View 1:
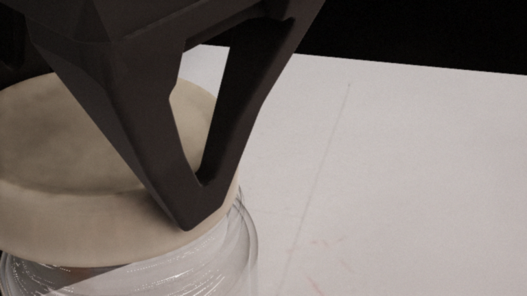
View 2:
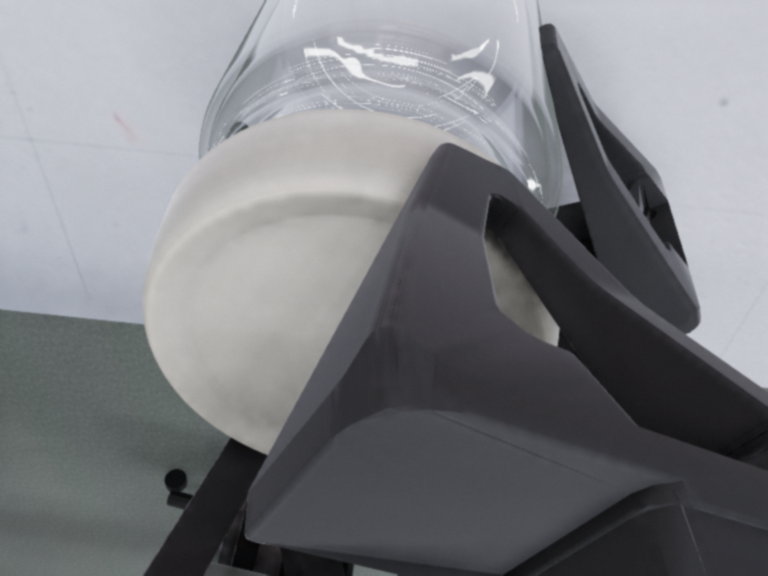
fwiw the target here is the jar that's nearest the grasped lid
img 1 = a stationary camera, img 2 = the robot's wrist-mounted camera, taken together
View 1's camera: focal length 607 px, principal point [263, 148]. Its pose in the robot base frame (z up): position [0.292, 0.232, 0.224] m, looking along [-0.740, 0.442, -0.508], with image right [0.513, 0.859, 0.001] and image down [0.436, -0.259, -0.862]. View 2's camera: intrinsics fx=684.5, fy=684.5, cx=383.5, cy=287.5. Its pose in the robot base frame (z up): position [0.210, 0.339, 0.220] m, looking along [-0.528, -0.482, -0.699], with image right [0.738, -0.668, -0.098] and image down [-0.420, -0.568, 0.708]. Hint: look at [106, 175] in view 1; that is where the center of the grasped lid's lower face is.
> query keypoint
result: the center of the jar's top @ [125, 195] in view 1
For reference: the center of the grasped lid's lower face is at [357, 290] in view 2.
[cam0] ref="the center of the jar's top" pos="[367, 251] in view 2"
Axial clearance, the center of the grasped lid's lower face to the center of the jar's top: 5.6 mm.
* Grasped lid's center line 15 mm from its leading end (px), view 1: [103, 134]
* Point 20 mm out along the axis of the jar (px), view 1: [118, 140]
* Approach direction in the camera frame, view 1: [0.00, 0.86, 0.51]
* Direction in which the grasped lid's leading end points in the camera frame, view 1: [-0.08, 0.84, 0.53]
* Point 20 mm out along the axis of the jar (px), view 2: [355, 321]
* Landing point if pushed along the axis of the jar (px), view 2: [360, 272]
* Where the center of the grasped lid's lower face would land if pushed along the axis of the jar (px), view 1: [108, 189]
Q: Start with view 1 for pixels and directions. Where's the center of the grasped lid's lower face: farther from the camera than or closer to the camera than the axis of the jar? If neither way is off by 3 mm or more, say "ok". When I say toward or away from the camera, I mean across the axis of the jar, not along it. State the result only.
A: Farther
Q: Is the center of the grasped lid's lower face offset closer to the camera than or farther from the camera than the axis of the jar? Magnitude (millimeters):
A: Farther, 4.6 mm
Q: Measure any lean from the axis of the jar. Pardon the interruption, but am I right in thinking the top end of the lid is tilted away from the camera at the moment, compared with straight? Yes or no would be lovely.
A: No
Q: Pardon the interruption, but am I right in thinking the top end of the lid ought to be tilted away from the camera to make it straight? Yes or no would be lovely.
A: Yes
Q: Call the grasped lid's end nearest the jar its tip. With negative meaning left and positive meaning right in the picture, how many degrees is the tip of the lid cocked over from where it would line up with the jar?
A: -4°
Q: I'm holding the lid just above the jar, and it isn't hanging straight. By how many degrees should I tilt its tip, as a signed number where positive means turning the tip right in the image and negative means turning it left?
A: 4°
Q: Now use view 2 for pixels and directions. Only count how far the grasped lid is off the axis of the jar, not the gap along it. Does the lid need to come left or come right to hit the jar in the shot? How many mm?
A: Right, 0.8 mm
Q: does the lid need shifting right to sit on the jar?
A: yes
